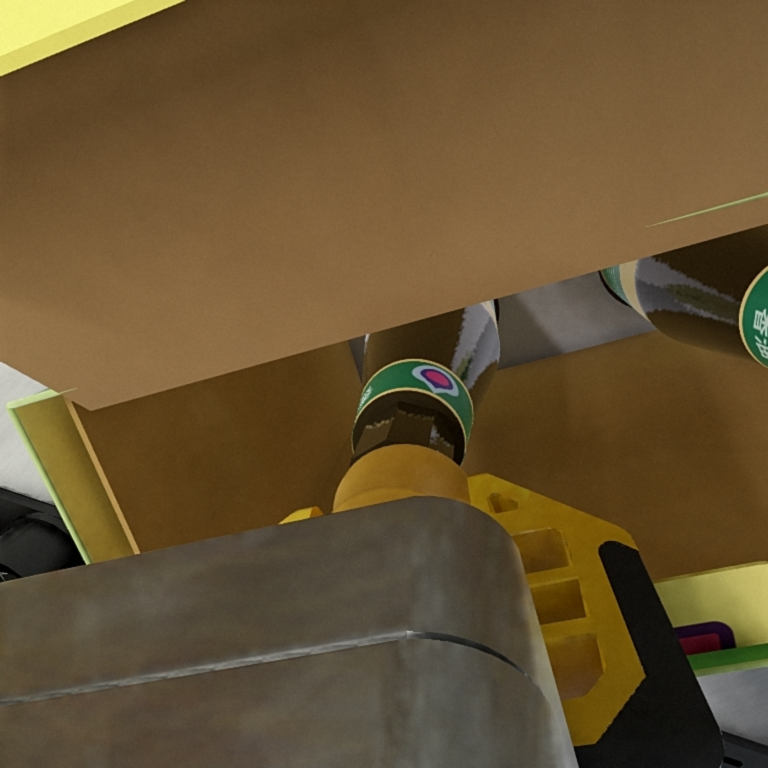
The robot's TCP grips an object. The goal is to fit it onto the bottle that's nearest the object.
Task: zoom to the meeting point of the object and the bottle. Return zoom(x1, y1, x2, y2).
zoom(270, 370, 530, 630)
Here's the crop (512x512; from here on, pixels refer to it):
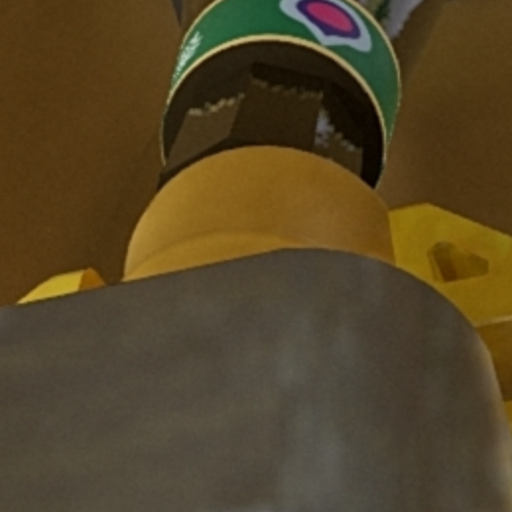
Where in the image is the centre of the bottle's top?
(248, 237)
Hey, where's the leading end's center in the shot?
(269, 277)
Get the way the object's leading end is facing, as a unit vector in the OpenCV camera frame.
[0.12, -0.29, 0.95]
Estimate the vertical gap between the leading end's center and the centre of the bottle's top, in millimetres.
16 mm
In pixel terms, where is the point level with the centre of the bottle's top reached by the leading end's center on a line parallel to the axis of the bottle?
(282, 219)
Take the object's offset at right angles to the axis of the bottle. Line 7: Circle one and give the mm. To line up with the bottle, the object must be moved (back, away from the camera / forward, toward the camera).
Back, away from the camera, 4 mm
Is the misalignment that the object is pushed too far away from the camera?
No
